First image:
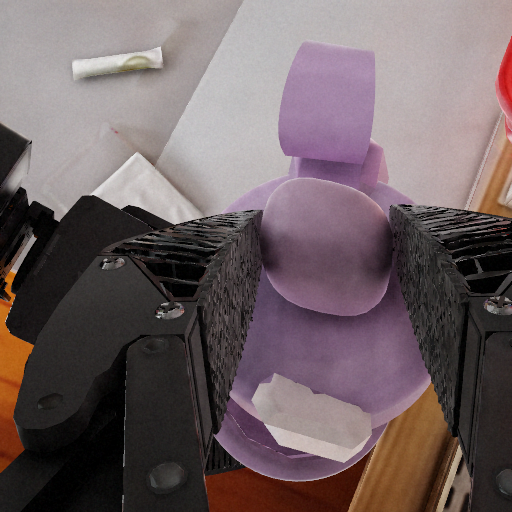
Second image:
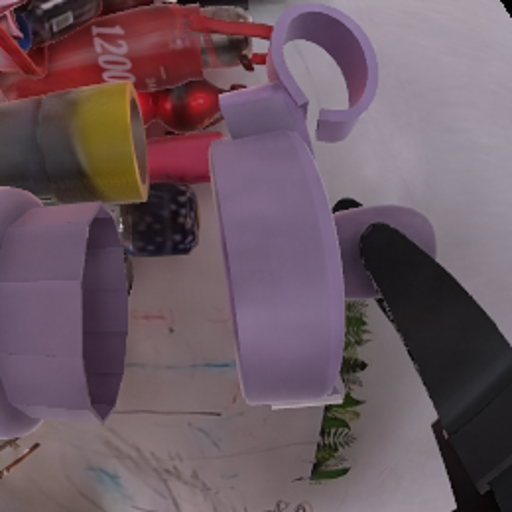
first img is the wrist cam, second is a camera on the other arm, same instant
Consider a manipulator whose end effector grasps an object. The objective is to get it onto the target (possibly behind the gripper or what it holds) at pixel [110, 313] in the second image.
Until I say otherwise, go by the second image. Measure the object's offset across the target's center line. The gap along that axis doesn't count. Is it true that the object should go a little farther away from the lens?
Yes
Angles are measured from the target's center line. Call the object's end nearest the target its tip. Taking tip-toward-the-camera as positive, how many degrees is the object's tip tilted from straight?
-11 degrees
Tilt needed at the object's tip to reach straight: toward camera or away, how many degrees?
Toward, 11°
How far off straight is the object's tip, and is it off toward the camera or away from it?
11°, away from the camera
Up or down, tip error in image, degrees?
Down 6°
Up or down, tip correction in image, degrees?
Up 6°
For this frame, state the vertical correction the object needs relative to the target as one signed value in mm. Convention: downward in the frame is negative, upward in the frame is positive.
-12 mm
